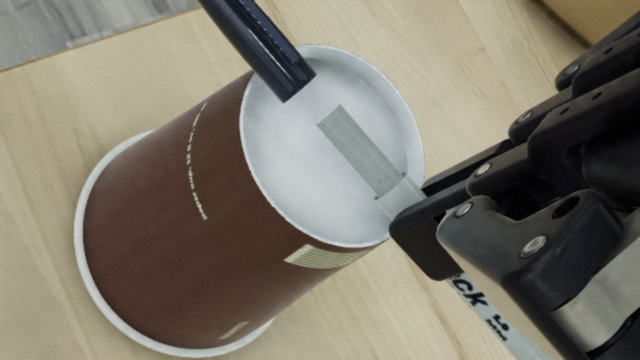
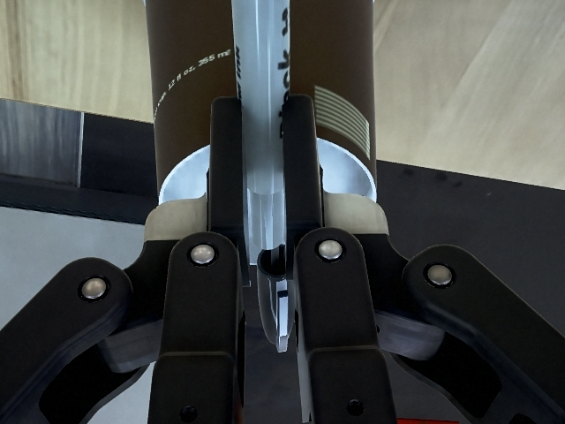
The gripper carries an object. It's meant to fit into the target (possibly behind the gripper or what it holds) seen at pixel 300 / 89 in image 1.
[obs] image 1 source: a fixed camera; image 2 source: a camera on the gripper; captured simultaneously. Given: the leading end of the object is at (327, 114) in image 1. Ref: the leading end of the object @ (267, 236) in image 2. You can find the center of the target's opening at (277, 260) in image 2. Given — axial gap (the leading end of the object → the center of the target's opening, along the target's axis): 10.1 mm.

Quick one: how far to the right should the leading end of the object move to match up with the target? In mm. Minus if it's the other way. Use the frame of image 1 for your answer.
-1
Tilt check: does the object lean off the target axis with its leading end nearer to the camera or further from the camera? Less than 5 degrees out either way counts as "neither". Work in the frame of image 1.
neither
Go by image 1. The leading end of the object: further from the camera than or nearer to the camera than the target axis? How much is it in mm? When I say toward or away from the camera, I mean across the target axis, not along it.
3 mm further
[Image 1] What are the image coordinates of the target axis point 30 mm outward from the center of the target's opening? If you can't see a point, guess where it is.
(371, 172)
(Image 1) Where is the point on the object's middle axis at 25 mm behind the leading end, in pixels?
(386, 181)
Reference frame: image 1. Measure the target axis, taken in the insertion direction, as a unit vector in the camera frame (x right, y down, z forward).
[-0.65, -0.75, -0.12]
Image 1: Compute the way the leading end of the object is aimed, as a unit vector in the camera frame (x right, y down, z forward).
[-0.66, -0.75, -0.12]
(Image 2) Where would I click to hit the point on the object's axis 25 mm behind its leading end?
(266, 180)
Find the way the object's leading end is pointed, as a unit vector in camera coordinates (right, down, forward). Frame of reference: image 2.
[0.00, 0.60, 0.80]
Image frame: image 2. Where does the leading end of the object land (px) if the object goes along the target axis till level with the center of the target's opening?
(268, 256)
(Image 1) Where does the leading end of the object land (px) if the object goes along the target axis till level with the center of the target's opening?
(303, 86)
